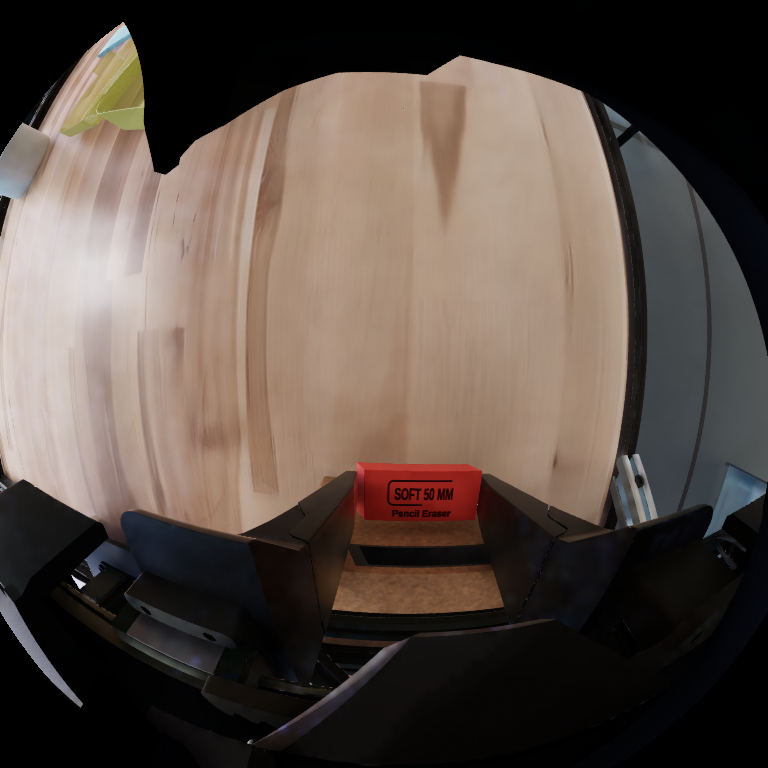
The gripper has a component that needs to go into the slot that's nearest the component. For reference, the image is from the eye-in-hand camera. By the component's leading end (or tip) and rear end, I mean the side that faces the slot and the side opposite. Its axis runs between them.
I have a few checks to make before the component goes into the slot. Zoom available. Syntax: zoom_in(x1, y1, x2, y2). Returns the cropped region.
zoom_in(260, 360, 530, 630)
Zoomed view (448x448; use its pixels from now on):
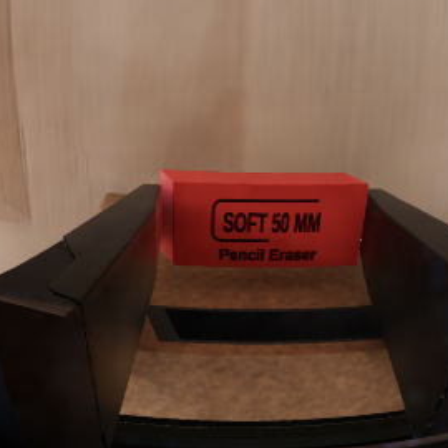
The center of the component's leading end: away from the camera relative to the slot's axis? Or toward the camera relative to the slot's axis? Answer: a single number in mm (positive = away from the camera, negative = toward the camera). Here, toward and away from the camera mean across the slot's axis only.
13
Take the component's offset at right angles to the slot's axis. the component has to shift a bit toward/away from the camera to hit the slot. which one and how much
toward, 13 mm
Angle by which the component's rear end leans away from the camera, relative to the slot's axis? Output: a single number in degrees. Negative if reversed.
-1
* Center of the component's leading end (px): (257, 259)
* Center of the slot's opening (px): (276, 325)
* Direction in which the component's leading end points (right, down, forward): [-0.03, 0.99, 0.13]
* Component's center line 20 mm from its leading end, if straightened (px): (263, 178)
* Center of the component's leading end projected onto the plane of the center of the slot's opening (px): (254, 290)
